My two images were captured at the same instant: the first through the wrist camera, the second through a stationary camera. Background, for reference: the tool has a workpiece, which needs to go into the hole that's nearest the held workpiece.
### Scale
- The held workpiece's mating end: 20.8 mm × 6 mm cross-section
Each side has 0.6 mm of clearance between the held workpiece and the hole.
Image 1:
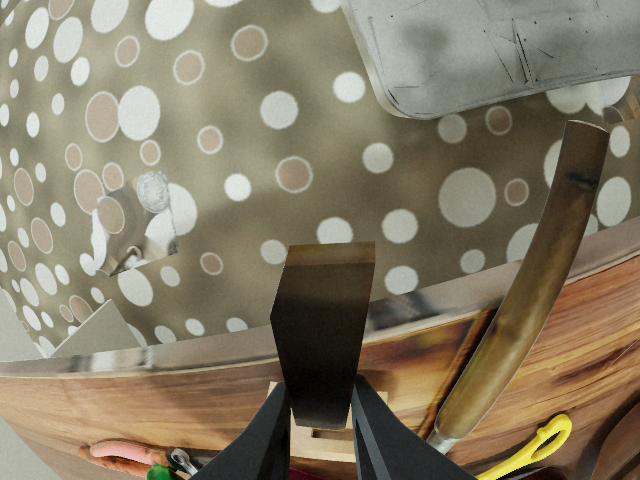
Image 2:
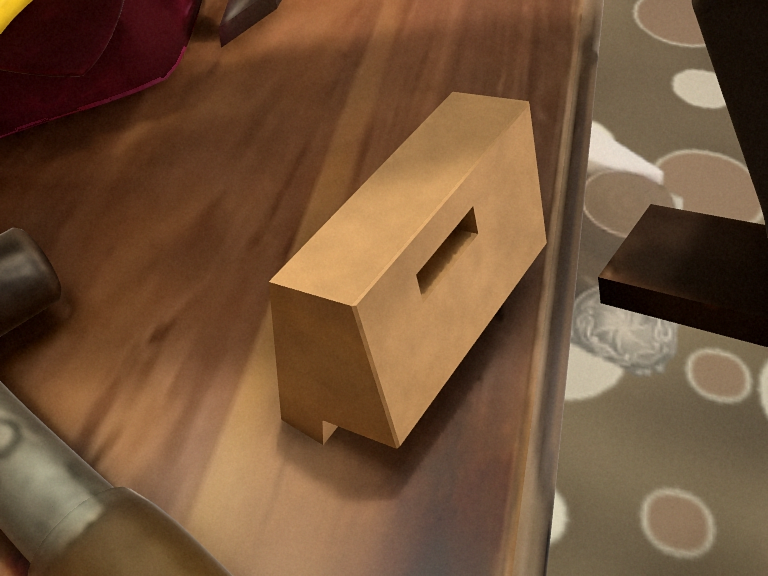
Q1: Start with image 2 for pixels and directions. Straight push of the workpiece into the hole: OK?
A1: No. Move the workpiece 7.2 mm down in the image and 1.0 mm away from the camera. Then guide it straight in.
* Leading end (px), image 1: (321, 422)
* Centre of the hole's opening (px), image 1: (332, 433)
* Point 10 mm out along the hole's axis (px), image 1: (332, 427)
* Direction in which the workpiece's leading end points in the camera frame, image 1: [0.01, 0.77, 0.64]
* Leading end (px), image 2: (624, 252)
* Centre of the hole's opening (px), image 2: (448, 253)
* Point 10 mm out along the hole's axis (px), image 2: (494, 264)
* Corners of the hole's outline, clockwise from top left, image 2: (473, 205), (478, 234), (423, 303), (416, 274)
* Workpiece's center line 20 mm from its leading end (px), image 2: (742, 278)
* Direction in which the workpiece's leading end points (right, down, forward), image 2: [-0.80, -0.23, 0.55]
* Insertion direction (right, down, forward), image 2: [-0.82, -0.22, 0.53]
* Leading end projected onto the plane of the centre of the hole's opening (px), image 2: (454, 216)
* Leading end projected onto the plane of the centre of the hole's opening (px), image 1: (322, 442)
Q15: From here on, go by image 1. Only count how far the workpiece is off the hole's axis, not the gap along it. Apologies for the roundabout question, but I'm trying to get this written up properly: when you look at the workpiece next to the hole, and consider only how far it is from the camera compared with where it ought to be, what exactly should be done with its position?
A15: Move it farther from the camera
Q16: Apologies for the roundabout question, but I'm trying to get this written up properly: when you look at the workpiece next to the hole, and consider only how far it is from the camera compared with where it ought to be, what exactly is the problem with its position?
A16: It's too close to the camera
